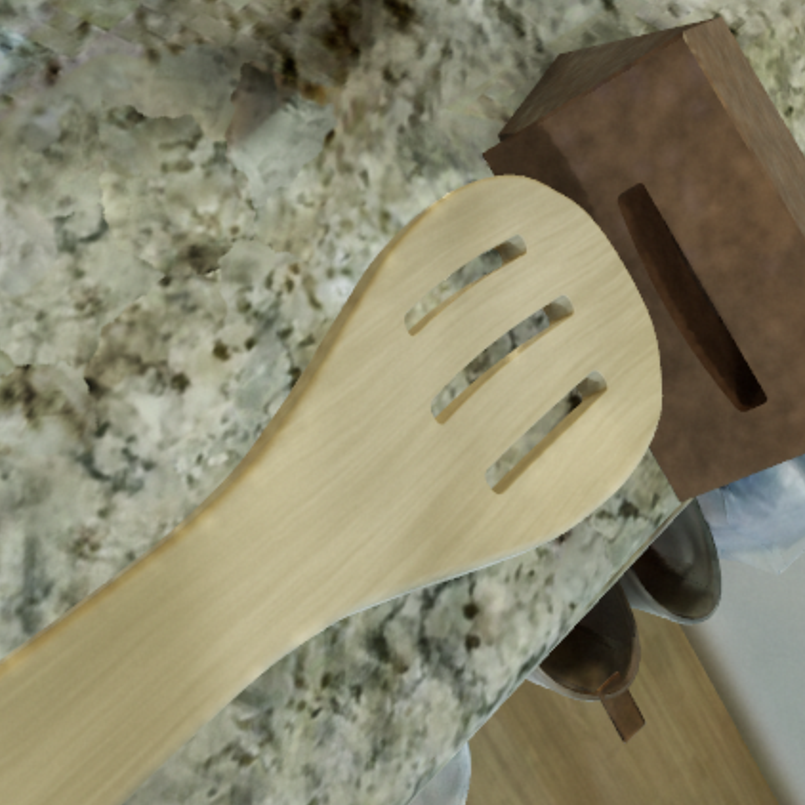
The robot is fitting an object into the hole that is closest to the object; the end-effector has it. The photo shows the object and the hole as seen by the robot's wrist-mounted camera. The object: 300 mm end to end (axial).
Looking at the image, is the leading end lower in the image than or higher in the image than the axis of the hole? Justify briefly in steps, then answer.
Leading end at (615, 269), hole at (685, 300)
Gap along the axis ≈ 31.0 mm
Pushed straight in, it lands at (663, 229)
Its miss has a component of 66.6 px up in the image
Scale that way ≈ 4.27 px/mm
Offset = 66.6 / 4.27 = 15.6 mm
Final answer: higher
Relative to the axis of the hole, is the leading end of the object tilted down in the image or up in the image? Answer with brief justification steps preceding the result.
Leading end at (615, 269)
50 mm back along its center line: (500, 368)
If it were straight, that would be at (510, 356)
The difference has a component of 13.8 px down in the image
At about 5.66 px/mm, that's 13.8 / 5.66 = 2.4 mm
Its rear end leans asin(2.4 / 50) = 3° that way, so its leading end points up in the image
Final answer: up
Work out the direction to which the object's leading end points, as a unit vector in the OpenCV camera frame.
[0.46, -0.21, 0.86]
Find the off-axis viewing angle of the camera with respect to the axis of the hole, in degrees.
25°
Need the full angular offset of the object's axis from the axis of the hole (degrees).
3°
